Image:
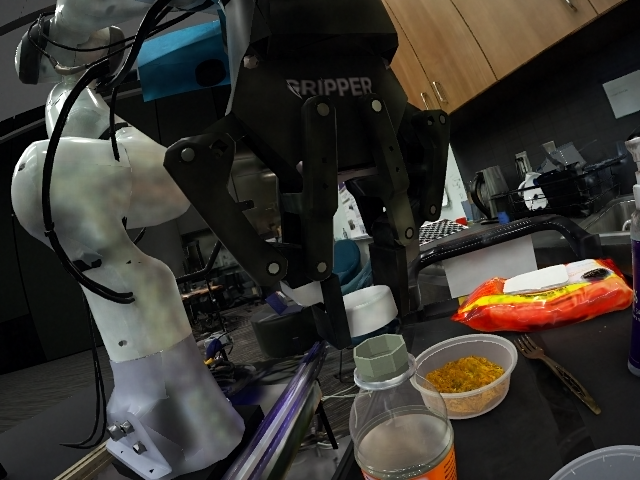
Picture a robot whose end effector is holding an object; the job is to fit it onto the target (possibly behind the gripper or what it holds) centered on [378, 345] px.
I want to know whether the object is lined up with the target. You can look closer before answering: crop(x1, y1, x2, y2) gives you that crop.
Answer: crop(330, 280, 440, 390)
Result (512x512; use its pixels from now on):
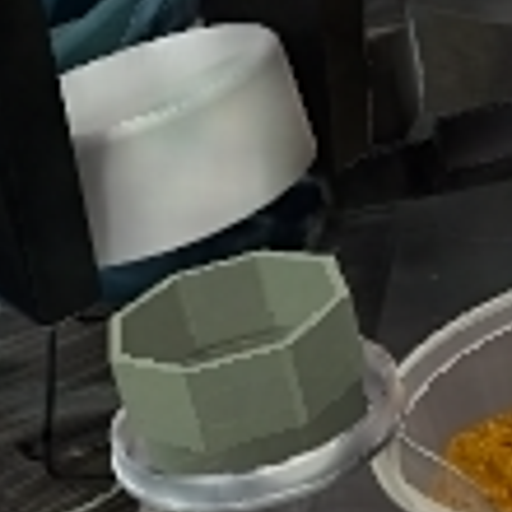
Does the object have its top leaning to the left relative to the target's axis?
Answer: yes
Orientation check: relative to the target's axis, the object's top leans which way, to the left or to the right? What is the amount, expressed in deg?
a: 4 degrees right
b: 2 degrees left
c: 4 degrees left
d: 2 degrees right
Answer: c
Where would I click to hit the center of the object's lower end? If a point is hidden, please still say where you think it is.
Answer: [164, 196]
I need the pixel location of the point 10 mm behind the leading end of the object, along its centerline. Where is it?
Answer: [134, 113]
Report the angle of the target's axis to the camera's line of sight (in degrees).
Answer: 65
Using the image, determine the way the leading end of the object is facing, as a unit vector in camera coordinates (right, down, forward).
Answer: [0.35, 0.93, -0.01]
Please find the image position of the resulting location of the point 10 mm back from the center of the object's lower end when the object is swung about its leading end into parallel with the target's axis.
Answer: [140, 112]
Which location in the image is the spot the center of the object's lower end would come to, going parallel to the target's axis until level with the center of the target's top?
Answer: [199, 319]
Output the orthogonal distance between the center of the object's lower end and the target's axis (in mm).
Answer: 3.4
